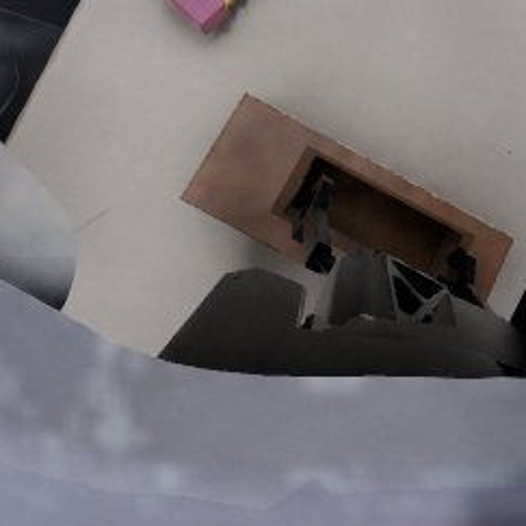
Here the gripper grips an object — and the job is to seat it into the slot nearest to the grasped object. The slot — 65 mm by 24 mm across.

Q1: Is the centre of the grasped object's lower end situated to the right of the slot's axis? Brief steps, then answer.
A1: Leading end at (381, 235), slot at (374, 224)
Gap along the axis ≈ 5.9 mm
Pushed straight in, it lands at (380, 232)
Its miss has a component of 5.4 px to the right
Scale that way ≈ 2.64 px/mm
Offset = 5.4 / 2.64 = 2.0 mm
=> yes
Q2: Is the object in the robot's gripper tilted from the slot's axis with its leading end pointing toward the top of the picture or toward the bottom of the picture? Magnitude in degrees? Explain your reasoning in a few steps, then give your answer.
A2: Leading end at (381, 235)
20 mm back along its center line: (390, 255)
If it were straight, that would be at (384, 246)
The difference has a component of 9.3 px toward the bottom of the picture
At about 3.22 px/mm, that's 9.3 / 3.22 = 2.9 mm
Its rear end leans asin(2.9 / 20) = 8° that way, so its leading end points toward the top of the picture
=> up, 8°
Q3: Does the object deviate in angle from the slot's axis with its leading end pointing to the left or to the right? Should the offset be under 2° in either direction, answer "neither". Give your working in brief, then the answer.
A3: Leading end at (381, 235)
20 mm back along its center line: (390, 255)
If it were straight, that would be at (384, 246)
The difference has a component of 6.0 px to the right
At about 3.02 px/mm, that's 6.0 / 3.02 = 2.0 mm
Its rear end leans asin(2.0 / 20) = 6° that way, so its leading end points to the left
=> left
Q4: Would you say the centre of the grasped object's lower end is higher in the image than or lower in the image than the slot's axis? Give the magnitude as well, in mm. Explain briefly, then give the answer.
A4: Leading end at (381, 235), slot at (374, 224)
Gap along the axis ≈ 5.9 mm
Pushed straight in, it lands at (380, 232)
Its miss has a component of 8.3 px toward the bottom of the picture
Scale that way ≈ 2.78 px/mm
Offset = 8.3 / 2.78 = 3.0 mm
=> lower, 3.0 mm
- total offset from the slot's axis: 3.6 mm
